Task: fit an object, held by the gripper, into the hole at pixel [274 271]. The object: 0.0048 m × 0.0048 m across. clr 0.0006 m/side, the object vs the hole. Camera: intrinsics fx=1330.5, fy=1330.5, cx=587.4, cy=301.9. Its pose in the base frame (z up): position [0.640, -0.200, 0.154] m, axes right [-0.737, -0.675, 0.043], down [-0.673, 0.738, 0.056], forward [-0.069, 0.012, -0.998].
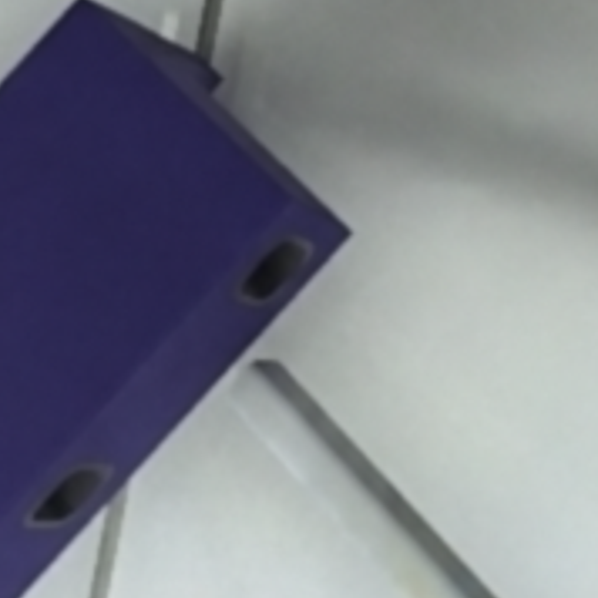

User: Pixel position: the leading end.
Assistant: (253, 380)

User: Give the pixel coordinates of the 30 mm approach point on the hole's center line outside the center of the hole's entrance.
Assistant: (525, 519)

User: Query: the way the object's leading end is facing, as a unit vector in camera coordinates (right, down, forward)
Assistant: [-0.69, -0.64, 0.35]

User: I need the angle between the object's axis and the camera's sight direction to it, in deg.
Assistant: 61.9

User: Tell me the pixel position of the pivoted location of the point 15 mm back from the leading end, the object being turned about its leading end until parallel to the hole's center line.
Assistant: (367, 498)

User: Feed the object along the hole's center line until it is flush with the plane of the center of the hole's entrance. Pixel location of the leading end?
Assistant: (233, 360)

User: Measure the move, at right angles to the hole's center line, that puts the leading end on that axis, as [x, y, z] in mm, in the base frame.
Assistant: [1.9, -9.2, 6.0]

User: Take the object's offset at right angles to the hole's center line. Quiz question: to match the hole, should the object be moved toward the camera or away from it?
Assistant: Toward it

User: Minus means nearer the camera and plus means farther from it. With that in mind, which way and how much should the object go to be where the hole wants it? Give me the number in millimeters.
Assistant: -8 mm

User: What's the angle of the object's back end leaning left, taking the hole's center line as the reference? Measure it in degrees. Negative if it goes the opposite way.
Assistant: 1.4

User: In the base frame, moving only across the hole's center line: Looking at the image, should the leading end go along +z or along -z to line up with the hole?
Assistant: +z

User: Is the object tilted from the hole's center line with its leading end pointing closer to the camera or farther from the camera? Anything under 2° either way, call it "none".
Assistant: farther

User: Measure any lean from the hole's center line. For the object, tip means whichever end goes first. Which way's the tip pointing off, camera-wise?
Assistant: Away from the camera.

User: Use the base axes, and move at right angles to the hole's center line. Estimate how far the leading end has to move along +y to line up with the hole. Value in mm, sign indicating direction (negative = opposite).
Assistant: -9

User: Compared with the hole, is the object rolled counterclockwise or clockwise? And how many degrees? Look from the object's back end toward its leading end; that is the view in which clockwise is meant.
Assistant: Unclear from this view: probably between 5.0° clockwise and 23.0° counterclockwise. A closer look or another angle would help.
